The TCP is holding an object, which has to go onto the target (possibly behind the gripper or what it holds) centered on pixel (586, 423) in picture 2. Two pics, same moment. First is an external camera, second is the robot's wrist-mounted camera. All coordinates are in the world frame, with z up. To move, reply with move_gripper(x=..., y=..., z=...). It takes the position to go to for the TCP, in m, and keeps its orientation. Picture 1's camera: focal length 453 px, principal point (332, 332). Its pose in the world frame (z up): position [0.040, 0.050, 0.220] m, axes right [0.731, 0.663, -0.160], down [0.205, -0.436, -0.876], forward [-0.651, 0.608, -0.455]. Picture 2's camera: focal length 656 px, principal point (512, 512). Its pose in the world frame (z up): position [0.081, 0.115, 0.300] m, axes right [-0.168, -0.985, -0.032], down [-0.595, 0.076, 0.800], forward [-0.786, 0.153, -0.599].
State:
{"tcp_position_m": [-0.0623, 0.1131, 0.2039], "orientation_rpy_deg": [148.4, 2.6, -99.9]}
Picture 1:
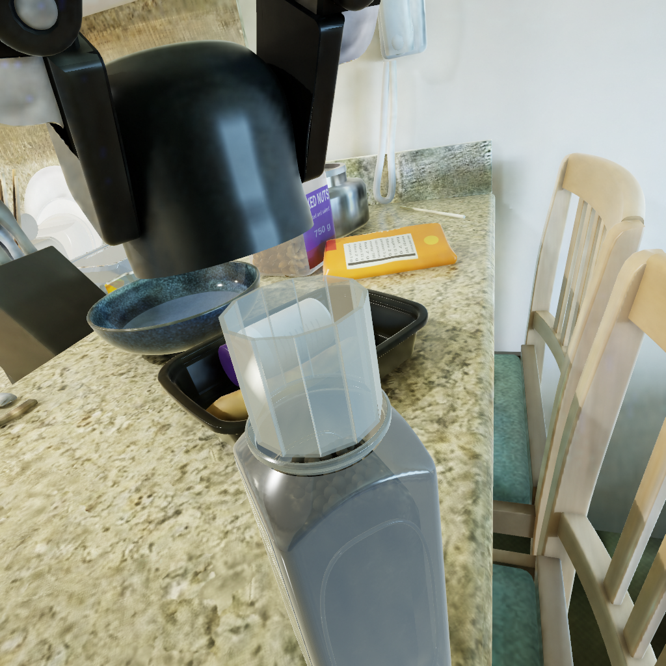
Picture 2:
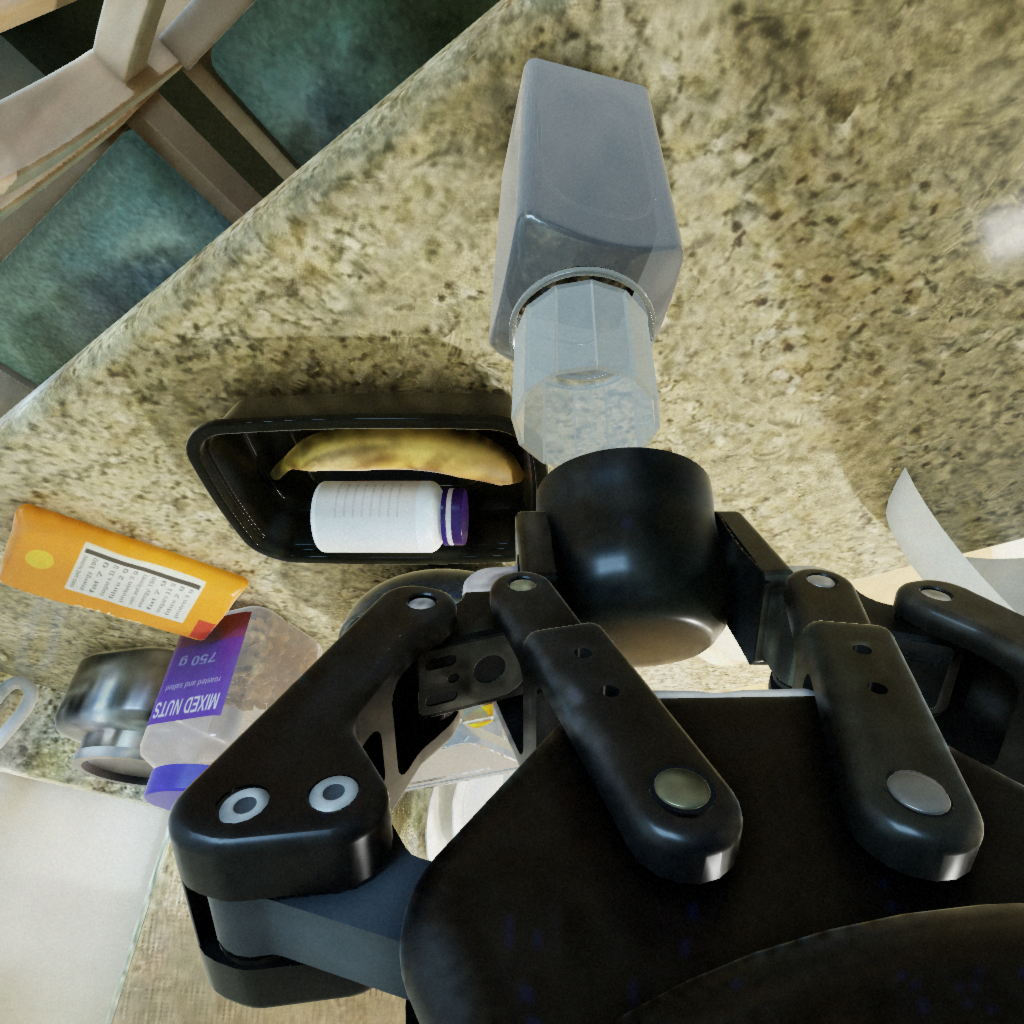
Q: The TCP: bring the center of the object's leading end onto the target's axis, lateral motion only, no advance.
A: move_gripper(x=-0.0509, y=0.1212, z=0.2039)
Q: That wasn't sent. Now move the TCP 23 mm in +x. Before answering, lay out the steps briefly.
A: Now at [-0.0623, 0.1131, 0.2039]
Move by [0.0230, 0.0000, 0.0000]
x: -0.0623 + 0.0230 = -0.0393
y: 0.1131 + 0.0000 = 0.1131
z: 0.2039 + 0.0000 = 0.2039
Answer: move_gripper(x=-0.0393, y=0.1131, z=0.2039)
